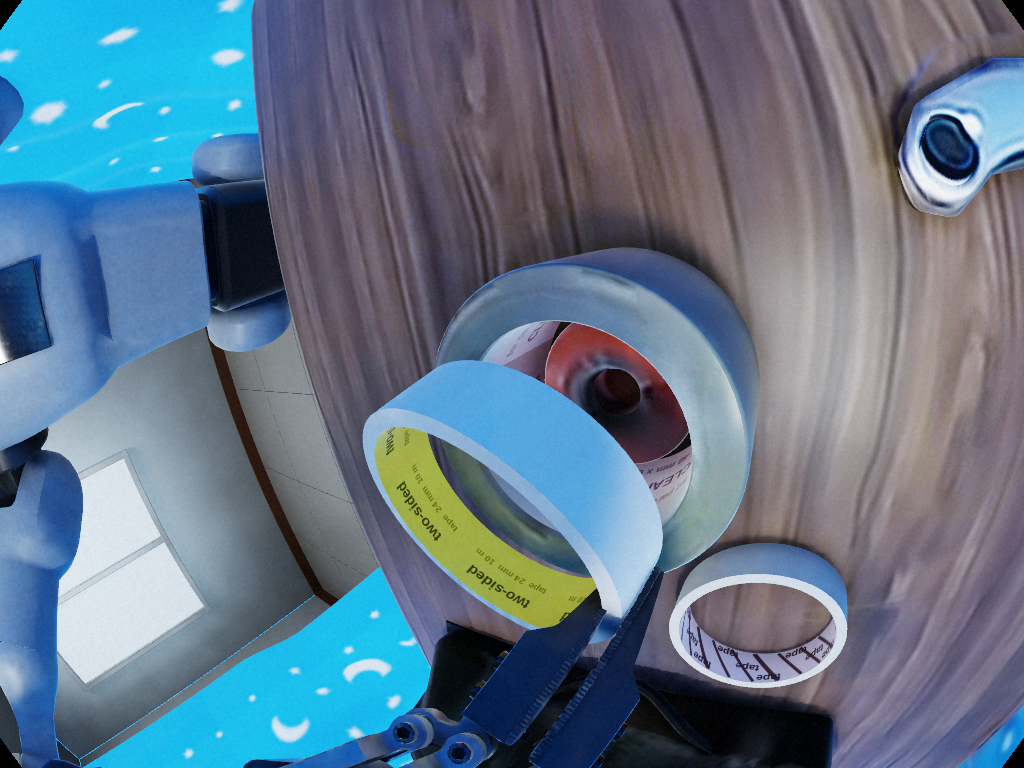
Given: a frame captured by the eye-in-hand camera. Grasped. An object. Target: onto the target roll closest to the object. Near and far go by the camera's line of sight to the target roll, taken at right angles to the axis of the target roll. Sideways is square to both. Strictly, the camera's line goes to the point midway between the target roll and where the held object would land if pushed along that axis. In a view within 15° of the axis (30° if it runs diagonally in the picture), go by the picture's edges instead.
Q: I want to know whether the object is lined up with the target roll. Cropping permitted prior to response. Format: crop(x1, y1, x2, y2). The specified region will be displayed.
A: crop(310, 140, 870, 700)
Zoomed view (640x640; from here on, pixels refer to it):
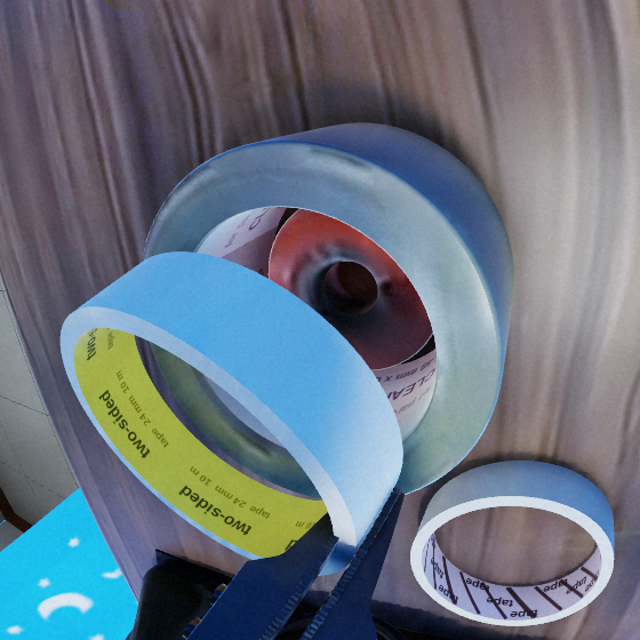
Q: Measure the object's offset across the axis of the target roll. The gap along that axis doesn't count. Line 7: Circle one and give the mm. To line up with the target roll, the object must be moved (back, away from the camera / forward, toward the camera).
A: Forward, toward the camera, 13 mm
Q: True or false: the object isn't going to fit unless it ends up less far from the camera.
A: True
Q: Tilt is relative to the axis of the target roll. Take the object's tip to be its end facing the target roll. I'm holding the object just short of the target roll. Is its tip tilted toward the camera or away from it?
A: Toward the camera.
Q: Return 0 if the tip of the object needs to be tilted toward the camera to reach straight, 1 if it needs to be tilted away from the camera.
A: 1
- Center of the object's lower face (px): (242, 402)
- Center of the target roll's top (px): (292, 351)
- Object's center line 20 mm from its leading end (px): (197, 451)
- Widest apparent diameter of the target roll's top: 396 px
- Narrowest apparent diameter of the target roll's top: 323 px
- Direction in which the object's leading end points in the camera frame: [0.59, -0.51, 0.62]
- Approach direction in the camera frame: [0.54, -0.34, 0.77]
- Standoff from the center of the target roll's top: 14 mm
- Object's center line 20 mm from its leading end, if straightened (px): (200, 443)
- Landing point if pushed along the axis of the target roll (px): (268, 376)
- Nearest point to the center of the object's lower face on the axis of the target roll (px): (267, 377)
